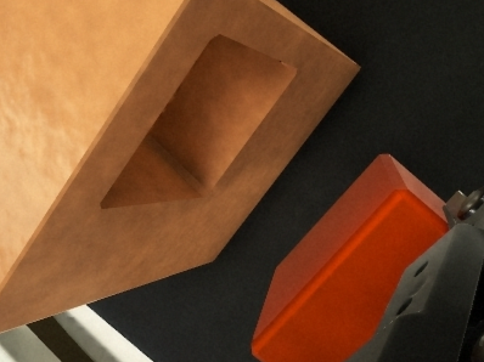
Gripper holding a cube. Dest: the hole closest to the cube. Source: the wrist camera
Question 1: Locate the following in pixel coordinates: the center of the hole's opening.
[210, 131]

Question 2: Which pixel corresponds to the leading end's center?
[323, 236]

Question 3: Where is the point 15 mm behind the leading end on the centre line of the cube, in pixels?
[368, 274]

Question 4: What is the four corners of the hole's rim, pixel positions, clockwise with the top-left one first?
[215, 31], [299, 69], [206, 196], [95, 209]

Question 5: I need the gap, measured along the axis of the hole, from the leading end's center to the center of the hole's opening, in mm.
41

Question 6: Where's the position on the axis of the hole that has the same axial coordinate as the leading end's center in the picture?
[323, 234]

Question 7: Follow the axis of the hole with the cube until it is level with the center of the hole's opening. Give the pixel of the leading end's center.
[212, 134]

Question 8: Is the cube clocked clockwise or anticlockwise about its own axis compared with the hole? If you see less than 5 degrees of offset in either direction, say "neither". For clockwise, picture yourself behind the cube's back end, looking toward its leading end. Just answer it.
neither

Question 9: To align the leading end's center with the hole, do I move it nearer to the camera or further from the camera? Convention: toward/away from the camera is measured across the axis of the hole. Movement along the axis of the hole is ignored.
Nearer

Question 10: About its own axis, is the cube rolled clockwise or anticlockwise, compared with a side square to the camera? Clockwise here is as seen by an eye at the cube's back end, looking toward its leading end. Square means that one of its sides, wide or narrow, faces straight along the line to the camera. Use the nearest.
Anticlockwise

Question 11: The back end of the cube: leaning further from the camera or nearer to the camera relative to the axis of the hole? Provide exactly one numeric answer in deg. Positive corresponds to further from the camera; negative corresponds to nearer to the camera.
19

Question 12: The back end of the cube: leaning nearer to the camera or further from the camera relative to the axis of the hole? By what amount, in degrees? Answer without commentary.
19 degrees further
